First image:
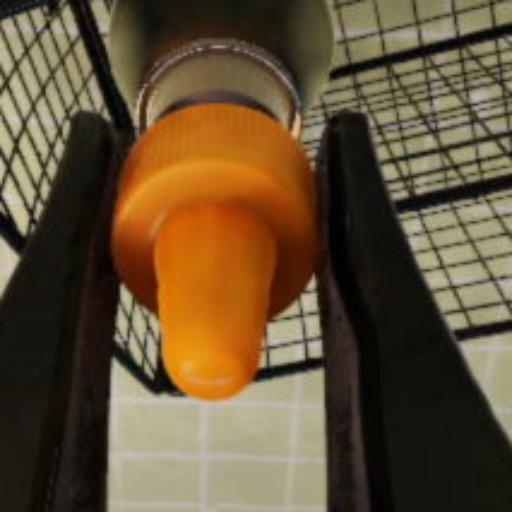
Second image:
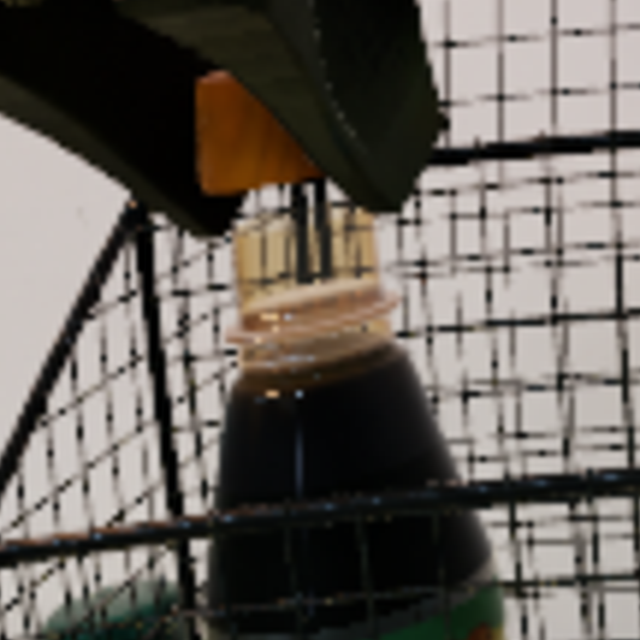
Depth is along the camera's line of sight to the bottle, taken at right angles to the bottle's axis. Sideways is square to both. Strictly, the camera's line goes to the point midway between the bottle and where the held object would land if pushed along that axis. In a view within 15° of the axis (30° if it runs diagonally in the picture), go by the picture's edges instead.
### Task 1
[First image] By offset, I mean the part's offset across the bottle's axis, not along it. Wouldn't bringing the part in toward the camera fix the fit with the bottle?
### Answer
Yes
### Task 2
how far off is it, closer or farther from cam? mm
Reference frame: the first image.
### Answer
farther, 1.9 mm
